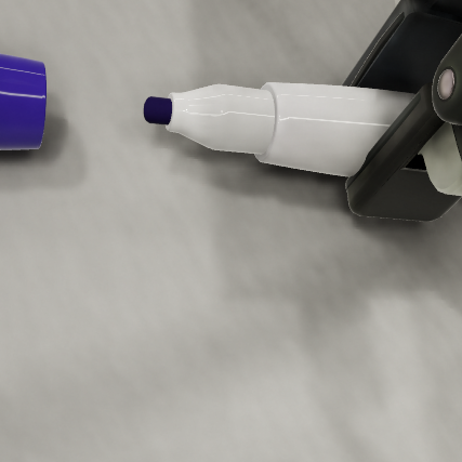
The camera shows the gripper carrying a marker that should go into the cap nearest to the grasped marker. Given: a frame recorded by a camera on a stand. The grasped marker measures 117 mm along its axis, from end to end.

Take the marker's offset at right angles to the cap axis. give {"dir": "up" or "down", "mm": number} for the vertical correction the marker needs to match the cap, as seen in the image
{"dir": "down", "mm": 1.0}
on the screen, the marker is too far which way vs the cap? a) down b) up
b
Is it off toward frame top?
Yes
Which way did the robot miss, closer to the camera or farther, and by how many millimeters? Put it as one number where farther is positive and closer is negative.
-3.3 mm
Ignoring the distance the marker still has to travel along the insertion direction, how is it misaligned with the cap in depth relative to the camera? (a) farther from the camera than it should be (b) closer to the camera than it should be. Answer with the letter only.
b
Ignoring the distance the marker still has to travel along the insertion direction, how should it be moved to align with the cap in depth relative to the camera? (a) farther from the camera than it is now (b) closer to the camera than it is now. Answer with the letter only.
a
